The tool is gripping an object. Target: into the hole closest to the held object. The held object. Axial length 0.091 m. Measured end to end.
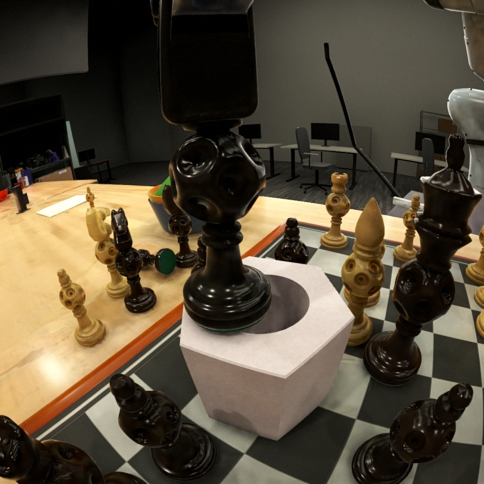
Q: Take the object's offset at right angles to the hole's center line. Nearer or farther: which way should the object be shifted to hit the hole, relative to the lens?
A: Farther
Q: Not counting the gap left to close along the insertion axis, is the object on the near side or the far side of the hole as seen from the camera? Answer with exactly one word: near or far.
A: near
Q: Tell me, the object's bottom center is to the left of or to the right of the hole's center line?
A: left
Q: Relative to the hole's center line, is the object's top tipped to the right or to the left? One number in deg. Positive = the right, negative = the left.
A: 1
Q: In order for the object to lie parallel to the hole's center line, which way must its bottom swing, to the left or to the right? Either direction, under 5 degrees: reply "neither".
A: neither
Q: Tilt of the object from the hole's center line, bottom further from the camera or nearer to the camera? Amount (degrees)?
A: 1 degree further
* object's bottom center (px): (228, 301)
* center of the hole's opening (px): (262, 300)
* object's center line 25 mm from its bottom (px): (222, 240)
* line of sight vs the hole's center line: 50 degrees
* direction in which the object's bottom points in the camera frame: [0.05, 0.89, 0.45]
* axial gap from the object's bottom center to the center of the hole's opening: 2.5 mm
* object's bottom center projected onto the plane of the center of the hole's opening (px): (229, 306)
